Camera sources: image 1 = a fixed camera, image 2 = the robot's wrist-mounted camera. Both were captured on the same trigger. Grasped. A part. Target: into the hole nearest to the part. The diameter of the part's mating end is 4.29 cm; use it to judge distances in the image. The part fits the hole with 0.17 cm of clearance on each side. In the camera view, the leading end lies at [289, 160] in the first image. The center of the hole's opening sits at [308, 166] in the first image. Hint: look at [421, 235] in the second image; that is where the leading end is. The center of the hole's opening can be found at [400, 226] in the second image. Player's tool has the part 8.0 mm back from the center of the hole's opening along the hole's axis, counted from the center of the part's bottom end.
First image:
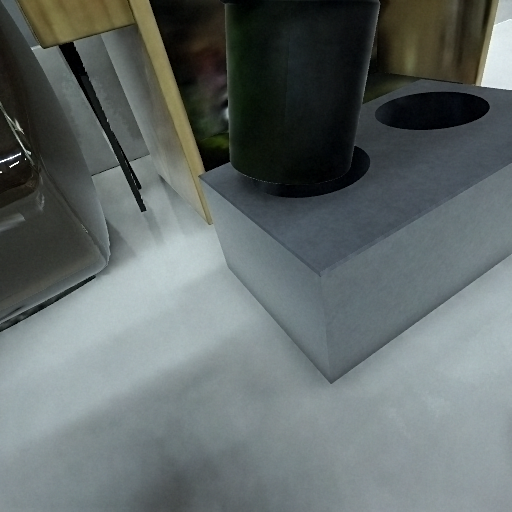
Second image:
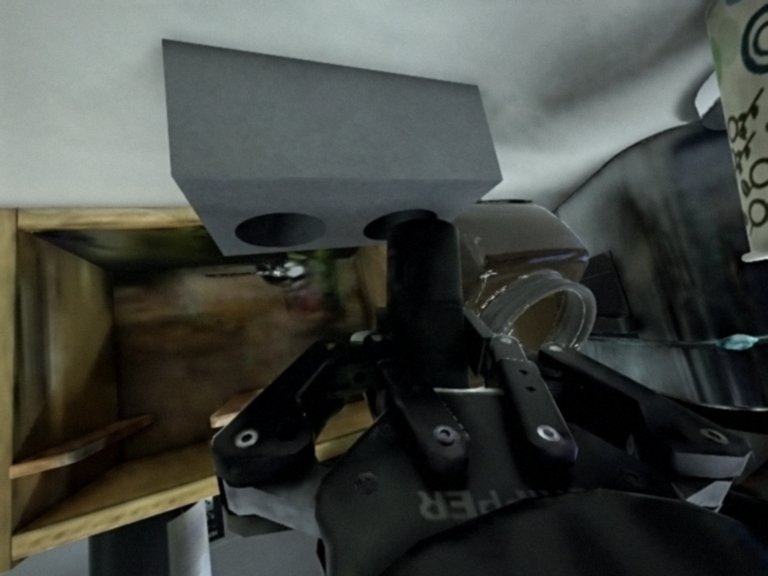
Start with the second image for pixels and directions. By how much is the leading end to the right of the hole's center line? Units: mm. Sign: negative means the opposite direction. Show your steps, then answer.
Leading end at [421, 235], hole at [400, 226]
Gap along the axis ≈ 8.0 mm
Pushed straight in, it lands at [419, 222]
Its miss has a component of 19.5 px right
Scale that way ≈ 1.65 px/mm
Offset = 19.5 / 1.65 = 11.8 mm
Answer: +11.8
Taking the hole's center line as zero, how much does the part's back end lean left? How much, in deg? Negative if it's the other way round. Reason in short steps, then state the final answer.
Leading end at [421, 235]
50 mm back along its center line: [424, 316]
If it were straight, that would be at [439, 316]
The difference has a component of 15.0 px left
At about 1.77 px/mm, that's 15.0 / 1.77 = 8.5 mm
Its back end leans asin(8.5 / 50) = 10° that way, so its leading end points right
Answer: +10
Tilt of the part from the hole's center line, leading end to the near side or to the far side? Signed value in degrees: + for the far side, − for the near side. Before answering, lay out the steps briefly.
If it were straight, the part would be seen about 72° from end-on
It's seen about 65° from end-on
Its back end leans 72 - 65 = 7° to the near side, so its leading end points to the far side
Answer: +7
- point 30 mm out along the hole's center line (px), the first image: [300, 84]
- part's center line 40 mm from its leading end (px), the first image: [299, 26]
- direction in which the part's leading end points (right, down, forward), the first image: [-0.01, 0.81, 0.58]
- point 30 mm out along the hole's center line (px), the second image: [409, 273]
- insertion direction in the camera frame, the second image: [-0.18, -0.97, 0.16]
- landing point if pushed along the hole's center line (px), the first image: [292, 180]
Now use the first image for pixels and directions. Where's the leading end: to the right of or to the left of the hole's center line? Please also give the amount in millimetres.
left, 6.7 mm
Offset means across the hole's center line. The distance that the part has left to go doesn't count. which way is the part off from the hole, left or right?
left
